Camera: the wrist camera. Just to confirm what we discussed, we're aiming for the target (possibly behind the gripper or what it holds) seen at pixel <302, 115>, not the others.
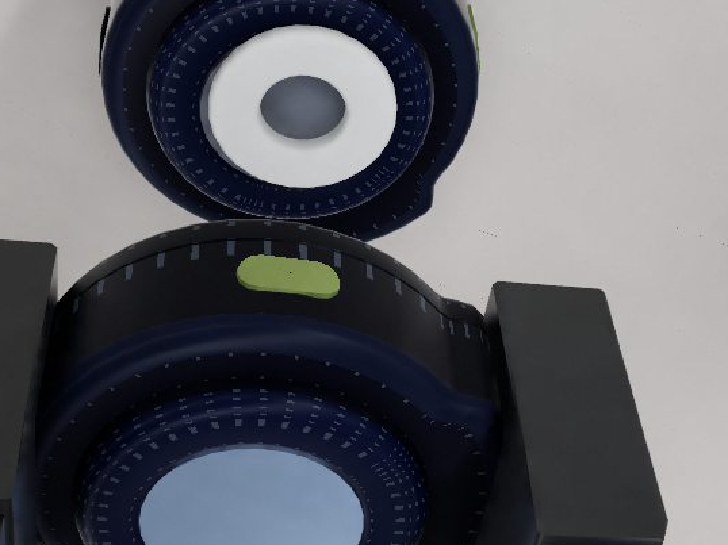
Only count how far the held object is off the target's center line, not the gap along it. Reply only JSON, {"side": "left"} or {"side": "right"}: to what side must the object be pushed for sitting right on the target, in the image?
{"side": "right"}
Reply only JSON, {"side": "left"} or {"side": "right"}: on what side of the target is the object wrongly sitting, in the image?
{"side": "left"}
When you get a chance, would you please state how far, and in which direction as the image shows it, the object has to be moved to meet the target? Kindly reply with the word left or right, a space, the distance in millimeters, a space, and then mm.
right 2.3 mm
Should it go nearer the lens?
Yes
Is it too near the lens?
No
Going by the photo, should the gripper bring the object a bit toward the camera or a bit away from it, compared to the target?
A bit toward the camera, 6.1 mm.
